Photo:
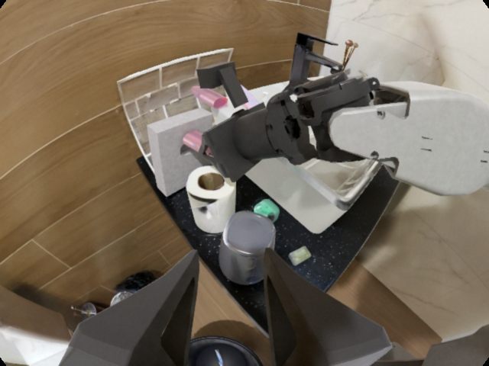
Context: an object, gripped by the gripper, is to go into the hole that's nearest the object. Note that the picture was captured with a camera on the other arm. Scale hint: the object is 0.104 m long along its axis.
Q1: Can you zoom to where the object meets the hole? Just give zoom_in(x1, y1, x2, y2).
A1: zoom_in(140, 100, 240, 200)
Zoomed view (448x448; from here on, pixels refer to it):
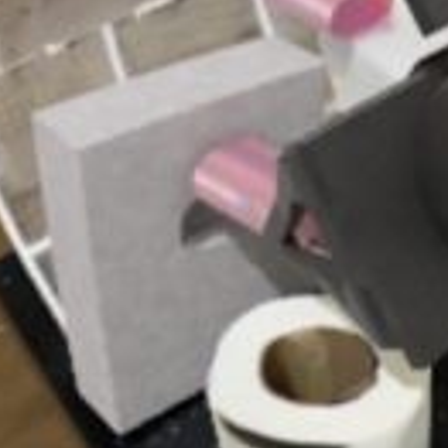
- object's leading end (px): (227, 168)
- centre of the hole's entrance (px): (220, 215)
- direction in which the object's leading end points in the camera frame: [-0.79, -0.49, 0.36]
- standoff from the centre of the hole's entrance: 4 mm
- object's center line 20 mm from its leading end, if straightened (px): (258, 189)
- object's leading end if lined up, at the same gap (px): (225, 219)
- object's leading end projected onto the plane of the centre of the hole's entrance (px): (221, 165)
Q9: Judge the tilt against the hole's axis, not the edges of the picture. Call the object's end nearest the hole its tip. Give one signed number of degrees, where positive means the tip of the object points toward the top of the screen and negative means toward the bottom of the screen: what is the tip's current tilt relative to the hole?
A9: -3
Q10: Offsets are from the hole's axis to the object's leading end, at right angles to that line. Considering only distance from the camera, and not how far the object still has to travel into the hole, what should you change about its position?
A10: Move it farther from the camera
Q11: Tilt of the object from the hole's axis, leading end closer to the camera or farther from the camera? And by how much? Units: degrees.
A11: 4 deg closer
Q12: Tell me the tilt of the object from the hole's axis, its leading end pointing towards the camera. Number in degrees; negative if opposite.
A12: +4
